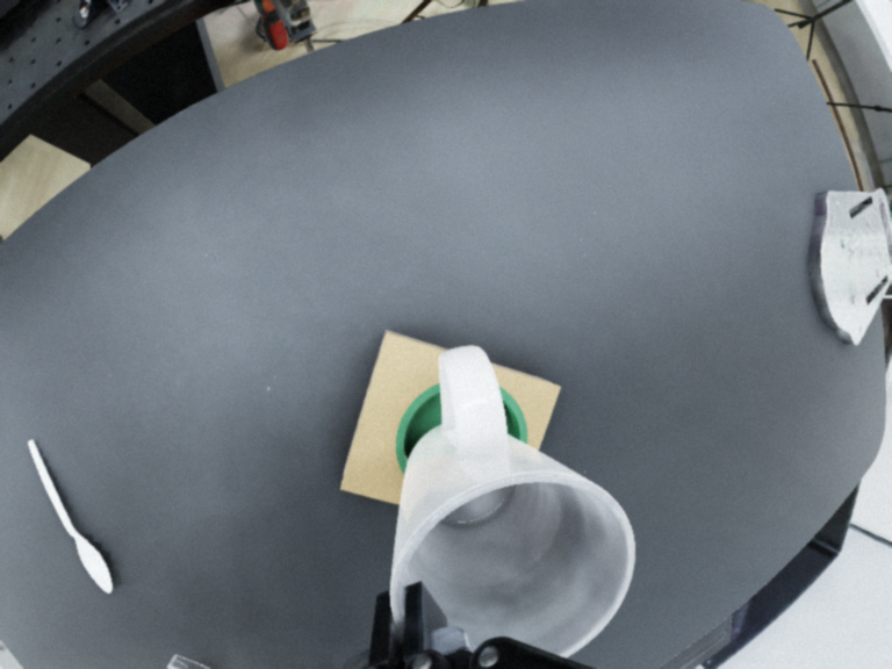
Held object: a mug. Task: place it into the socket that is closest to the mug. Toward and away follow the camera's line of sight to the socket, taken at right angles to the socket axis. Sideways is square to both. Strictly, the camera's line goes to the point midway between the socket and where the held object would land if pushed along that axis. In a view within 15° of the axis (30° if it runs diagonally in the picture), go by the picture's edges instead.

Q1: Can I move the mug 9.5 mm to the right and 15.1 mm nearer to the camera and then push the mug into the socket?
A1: No. Swing the mug's rear end 4.8 degrees further from the camera, pivoting on its leading end. Then make that move, and push it straight in.

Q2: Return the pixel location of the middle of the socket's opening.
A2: x=463, y=443

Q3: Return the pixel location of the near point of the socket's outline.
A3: x=435, y=393

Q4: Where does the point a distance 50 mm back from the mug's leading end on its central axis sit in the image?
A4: x=478, y=505

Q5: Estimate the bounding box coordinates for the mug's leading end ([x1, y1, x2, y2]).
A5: [405, 419, 518, 525]

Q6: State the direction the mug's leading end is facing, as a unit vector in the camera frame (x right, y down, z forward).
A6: [-0.11, 0.01, 0.99]

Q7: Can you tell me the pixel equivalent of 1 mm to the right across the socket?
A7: 1.7

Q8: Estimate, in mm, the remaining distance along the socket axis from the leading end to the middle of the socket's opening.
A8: 5.6 mm

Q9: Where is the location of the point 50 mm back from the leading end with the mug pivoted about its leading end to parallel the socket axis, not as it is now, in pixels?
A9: x=482, y=511

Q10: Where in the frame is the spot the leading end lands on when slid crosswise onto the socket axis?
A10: x=465, y=446
